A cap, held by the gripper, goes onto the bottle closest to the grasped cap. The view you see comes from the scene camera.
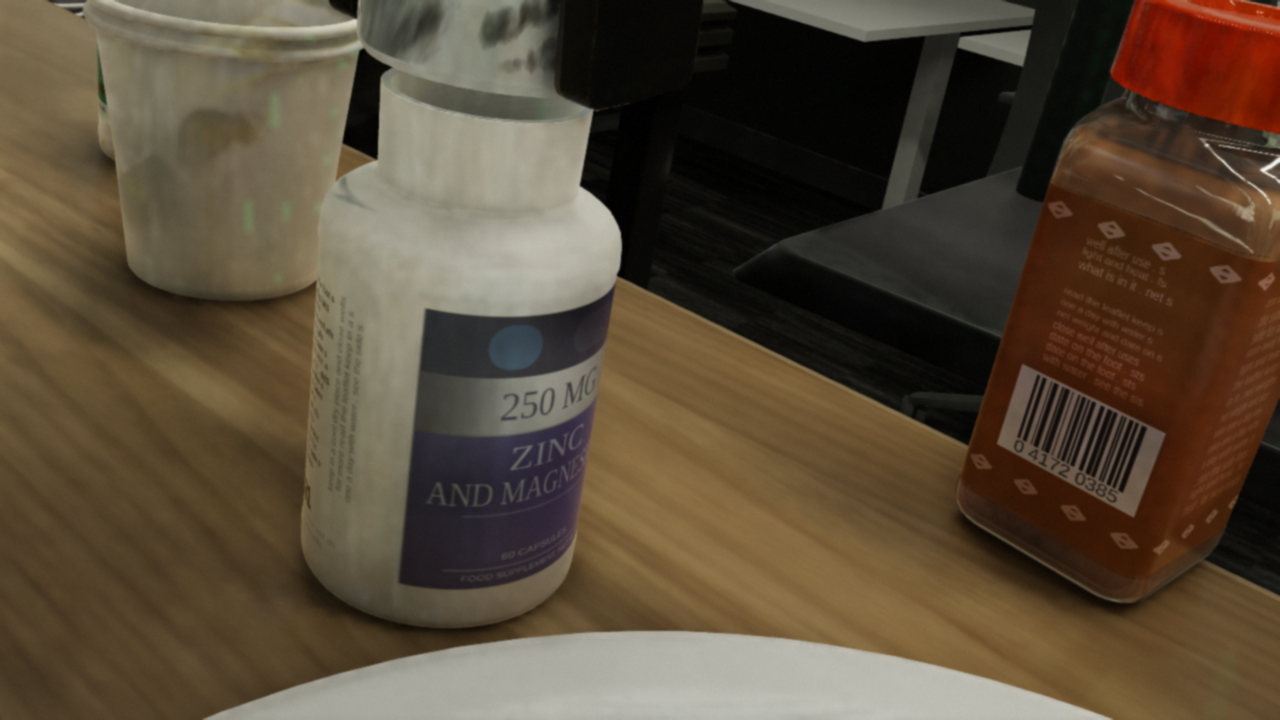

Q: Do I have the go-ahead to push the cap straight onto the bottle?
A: Yes. It's lined up and straight, so push it straight on.
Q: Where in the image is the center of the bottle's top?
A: [488, 90]
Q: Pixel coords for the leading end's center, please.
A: [492, 61]
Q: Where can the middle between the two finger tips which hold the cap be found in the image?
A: [503, 62]
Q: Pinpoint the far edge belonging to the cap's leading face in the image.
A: [495, 34]
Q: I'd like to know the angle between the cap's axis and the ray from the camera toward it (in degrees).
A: 77 deg
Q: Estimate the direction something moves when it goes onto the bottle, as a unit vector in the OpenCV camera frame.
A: [-0.16, 0.89, 0.43]
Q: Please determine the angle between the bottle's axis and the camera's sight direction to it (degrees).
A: 76 deg
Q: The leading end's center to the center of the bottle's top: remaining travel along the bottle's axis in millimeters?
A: 4 mm
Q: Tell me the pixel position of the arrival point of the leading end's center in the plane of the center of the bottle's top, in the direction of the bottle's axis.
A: [489, 89]
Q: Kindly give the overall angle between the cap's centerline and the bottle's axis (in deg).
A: 1 deg
